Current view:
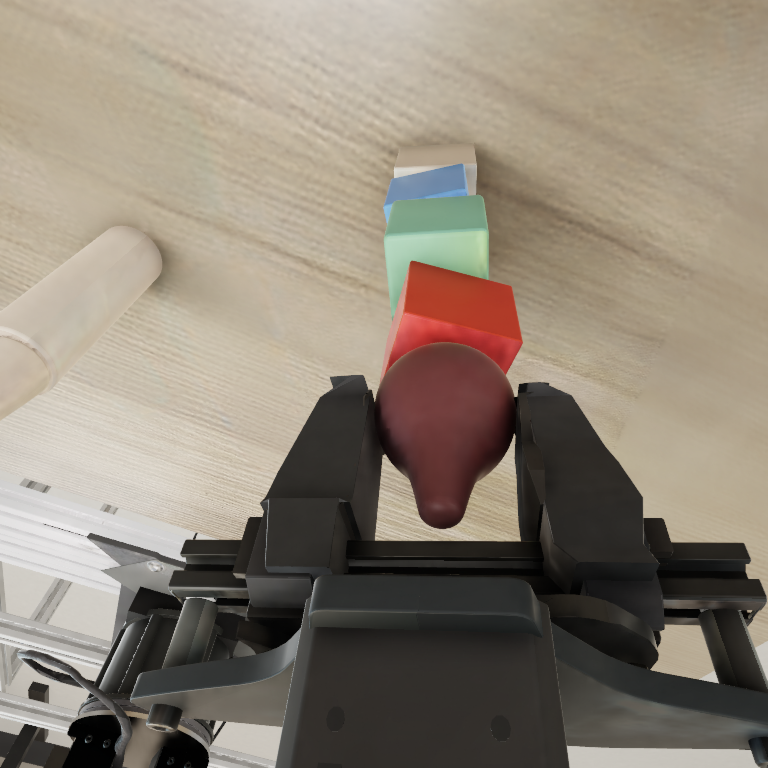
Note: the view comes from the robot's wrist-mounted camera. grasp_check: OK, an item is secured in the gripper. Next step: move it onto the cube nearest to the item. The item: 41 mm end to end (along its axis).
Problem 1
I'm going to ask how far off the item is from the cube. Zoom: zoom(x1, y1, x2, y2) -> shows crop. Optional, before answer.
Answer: zoom(260, 180, 660, 580)
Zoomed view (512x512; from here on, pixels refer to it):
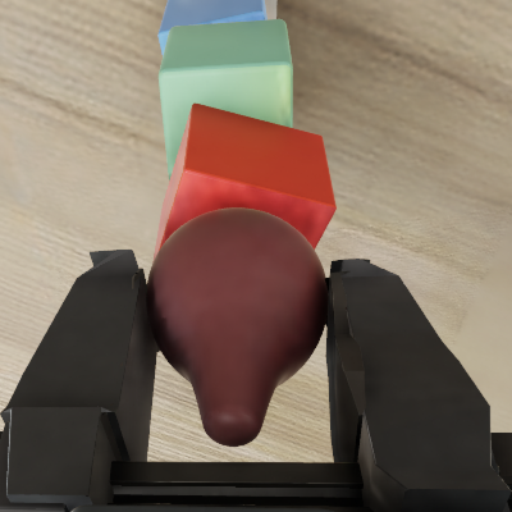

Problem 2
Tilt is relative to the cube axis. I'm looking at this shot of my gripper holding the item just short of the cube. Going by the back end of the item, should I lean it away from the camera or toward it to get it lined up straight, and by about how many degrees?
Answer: Away from the camera, 3°

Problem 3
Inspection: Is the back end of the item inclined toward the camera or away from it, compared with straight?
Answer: The back end is inclined 3° toward the camera.

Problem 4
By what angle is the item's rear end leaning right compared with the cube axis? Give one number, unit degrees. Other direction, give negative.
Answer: -1

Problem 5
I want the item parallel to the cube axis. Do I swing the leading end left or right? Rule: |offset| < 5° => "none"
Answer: none
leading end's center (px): [236, 270]
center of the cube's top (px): [237, 249]
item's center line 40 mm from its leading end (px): [231, 430]
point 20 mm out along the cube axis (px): [236, 316]
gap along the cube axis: 6.8 mm
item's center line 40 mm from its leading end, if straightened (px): [234, 439]
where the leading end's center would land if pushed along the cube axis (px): [237, 249]
